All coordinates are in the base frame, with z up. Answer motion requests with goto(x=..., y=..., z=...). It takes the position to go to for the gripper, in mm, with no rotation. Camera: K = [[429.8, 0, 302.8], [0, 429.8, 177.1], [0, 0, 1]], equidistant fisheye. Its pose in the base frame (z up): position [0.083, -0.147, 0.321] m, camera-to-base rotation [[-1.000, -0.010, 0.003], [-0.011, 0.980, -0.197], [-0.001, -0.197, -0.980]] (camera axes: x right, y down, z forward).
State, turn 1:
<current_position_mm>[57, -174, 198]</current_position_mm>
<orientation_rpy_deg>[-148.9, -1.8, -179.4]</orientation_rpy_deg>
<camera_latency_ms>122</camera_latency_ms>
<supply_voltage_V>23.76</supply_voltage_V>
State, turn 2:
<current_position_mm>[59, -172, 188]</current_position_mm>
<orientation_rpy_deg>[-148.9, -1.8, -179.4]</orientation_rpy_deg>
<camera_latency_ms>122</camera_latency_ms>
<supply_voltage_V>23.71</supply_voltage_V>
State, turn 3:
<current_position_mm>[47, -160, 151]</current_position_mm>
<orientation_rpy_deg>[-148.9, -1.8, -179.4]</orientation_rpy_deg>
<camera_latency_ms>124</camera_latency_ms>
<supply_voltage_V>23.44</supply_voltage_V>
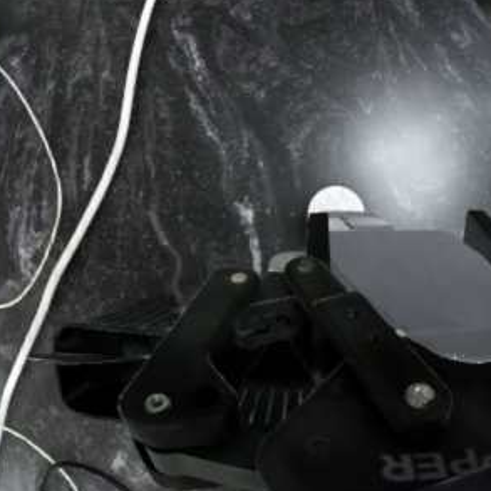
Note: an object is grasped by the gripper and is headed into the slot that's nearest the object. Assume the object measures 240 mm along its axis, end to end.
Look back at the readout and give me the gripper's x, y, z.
[47, -160, 151]
